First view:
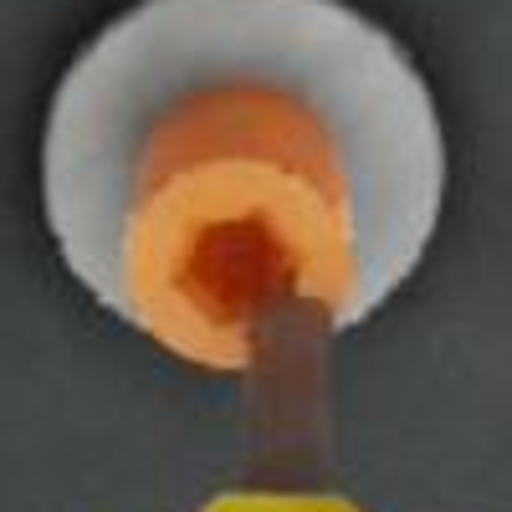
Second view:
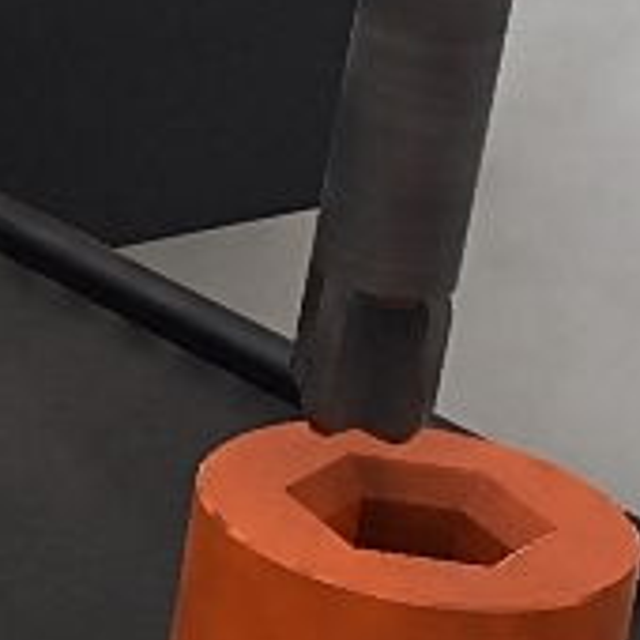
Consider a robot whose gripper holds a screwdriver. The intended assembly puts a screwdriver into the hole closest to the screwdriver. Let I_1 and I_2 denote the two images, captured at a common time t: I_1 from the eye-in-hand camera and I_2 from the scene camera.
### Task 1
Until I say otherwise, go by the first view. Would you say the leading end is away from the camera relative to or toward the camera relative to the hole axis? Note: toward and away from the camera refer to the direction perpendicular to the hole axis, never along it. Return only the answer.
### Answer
Away
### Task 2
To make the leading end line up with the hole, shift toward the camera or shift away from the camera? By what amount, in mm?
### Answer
1.6 mm toward
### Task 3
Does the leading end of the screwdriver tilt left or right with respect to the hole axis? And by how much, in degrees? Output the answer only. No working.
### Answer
1° right
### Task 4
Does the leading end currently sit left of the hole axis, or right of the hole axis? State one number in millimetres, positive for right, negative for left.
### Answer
+6.2
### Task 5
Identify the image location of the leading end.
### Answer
(288, 302)
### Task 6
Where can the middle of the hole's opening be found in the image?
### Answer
(237, 267)
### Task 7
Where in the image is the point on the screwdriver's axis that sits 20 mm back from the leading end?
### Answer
(286, 377)
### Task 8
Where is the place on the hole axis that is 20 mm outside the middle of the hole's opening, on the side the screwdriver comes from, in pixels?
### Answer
(234, 338)
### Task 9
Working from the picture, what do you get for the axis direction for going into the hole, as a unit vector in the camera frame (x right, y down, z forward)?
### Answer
[0.06, -0.39, 0.92]
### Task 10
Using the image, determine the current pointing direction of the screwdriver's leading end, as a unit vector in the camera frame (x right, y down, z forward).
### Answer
[0.08, -0.39, 0.92]
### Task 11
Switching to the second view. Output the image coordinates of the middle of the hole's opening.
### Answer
(420, 509)
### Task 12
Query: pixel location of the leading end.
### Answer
(354, 423)
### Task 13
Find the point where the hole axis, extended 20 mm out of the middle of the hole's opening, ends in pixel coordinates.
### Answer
(473, 210)
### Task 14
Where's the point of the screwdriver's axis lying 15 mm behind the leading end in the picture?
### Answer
(398, 194)
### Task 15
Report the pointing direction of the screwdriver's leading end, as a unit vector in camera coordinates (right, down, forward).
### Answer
[-0.15, 0.93, 0.33]
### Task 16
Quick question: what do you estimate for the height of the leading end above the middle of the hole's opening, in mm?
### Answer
6.5
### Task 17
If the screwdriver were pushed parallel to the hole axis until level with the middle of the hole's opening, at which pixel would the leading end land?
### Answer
(338, 521)
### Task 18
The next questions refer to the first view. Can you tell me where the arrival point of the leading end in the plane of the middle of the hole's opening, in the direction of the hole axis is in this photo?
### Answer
(287, 280)
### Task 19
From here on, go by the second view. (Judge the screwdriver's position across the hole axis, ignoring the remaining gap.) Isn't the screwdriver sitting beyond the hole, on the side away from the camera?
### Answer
No
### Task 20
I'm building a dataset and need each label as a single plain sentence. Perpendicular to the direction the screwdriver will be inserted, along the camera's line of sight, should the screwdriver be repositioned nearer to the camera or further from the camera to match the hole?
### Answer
It should be repositioned further from the camera.
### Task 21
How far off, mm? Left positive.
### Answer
4.8 mm
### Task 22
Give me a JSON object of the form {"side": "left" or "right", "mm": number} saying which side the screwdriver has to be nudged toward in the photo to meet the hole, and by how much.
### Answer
{"side": "right", "mm": 4.8}
